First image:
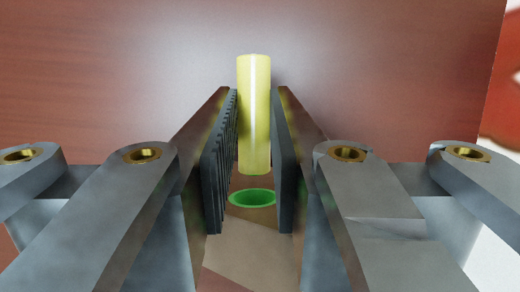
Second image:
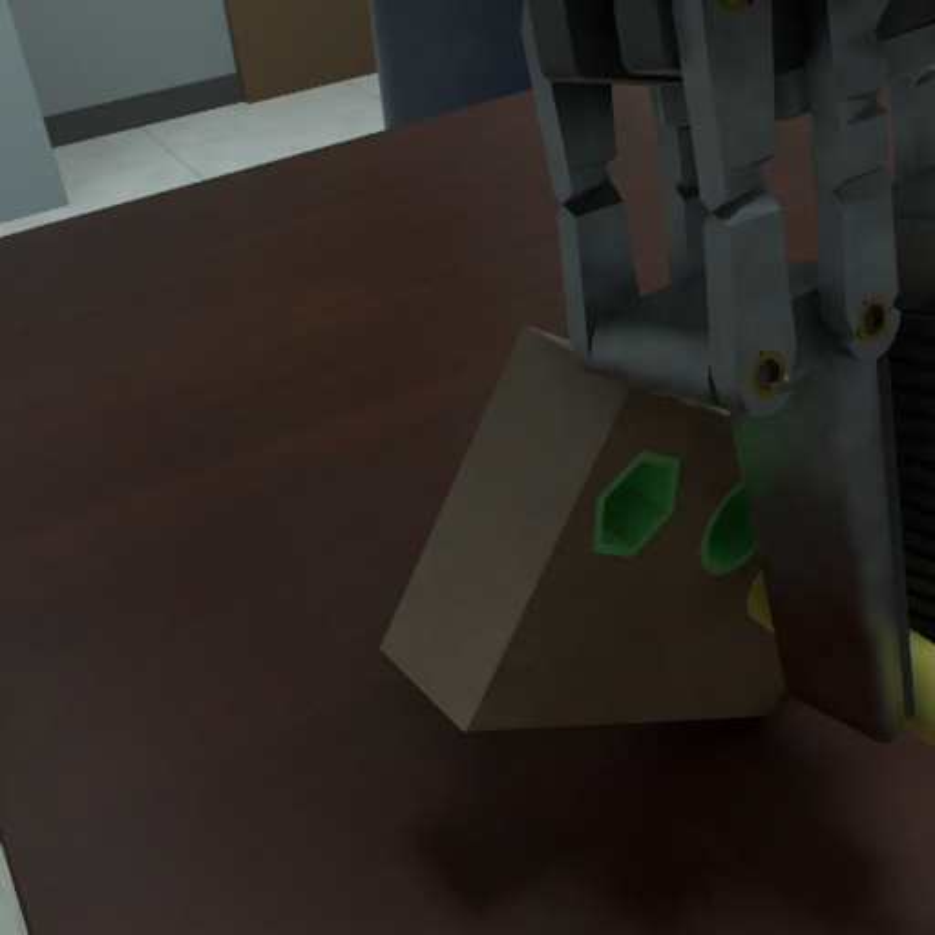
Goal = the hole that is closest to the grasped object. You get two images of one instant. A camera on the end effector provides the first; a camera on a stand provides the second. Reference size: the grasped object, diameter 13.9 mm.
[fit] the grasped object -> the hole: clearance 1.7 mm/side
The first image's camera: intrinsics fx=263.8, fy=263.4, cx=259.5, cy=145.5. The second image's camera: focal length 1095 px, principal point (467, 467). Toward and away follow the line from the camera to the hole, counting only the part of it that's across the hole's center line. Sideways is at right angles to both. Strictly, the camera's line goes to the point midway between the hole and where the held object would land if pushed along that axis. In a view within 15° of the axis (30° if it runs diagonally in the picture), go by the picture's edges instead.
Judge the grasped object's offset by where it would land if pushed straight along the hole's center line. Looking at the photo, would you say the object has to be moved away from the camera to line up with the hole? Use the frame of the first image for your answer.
No

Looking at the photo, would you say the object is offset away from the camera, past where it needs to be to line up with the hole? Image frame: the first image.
Yes

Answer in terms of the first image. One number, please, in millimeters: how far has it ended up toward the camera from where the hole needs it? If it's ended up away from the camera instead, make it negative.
-9.3 mm
